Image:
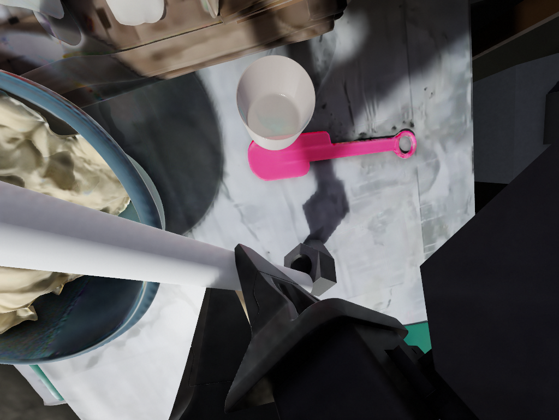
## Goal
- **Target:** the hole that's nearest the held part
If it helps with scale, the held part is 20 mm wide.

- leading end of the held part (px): (302,284)
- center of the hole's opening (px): (300,266)
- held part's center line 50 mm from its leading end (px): (266,277)
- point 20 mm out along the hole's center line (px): (288,261)
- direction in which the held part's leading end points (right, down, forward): [0.58, 0.39, 0.72]
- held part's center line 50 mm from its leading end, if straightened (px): (265,274)
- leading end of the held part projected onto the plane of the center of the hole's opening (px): (304,285)
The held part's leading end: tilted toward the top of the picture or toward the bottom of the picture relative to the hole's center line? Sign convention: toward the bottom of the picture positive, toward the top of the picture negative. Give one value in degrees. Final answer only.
-2
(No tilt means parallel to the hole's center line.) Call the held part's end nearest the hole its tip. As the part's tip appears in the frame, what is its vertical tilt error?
Tip tilted up
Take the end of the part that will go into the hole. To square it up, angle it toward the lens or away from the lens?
Toward the lens
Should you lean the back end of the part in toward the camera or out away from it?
away
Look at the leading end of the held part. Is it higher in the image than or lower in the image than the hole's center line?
lower
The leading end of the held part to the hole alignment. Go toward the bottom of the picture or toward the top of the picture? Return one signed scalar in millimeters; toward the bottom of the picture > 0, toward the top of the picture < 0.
-15
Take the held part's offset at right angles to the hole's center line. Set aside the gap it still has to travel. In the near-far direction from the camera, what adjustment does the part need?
Move it farther from the camera.
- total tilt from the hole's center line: 3°
